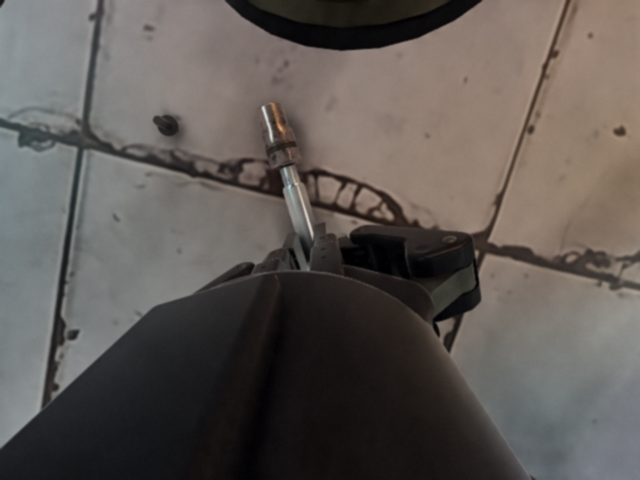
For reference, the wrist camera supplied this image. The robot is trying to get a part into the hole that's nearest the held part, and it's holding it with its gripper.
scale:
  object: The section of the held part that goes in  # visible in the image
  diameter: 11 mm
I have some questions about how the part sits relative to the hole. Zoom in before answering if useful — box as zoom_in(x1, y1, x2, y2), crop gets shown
zoom_in(240, 140, 340, 240)
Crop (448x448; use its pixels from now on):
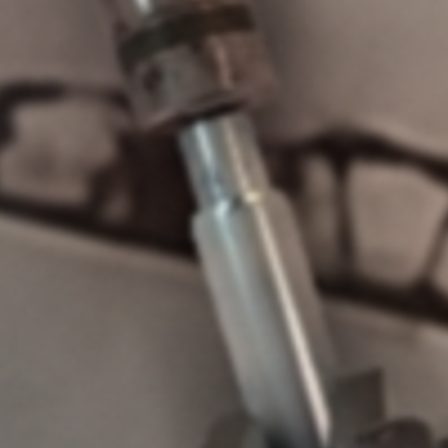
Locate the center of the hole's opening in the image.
[210, 113]
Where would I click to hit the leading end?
[213, 127]
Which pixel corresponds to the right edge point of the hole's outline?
[250, 101]
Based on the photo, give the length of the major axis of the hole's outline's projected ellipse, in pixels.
82
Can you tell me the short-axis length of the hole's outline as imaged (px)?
13
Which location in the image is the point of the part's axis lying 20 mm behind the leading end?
[253, 256]
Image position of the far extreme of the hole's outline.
[212, 119]
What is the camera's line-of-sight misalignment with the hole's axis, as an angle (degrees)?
81
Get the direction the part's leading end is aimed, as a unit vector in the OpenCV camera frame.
[-0.29, -0.95, -0.06]
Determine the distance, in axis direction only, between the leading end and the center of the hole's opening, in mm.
2.4
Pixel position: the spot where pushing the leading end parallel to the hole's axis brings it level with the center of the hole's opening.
[208, 111]
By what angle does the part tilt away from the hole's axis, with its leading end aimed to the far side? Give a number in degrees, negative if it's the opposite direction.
+4
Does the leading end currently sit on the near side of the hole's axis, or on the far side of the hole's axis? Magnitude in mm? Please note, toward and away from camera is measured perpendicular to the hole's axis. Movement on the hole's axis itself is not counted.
Unclear from this view: probably between 7.0 mm to the near side and 11.0 mm to the far side. A closer look or another angle would help.
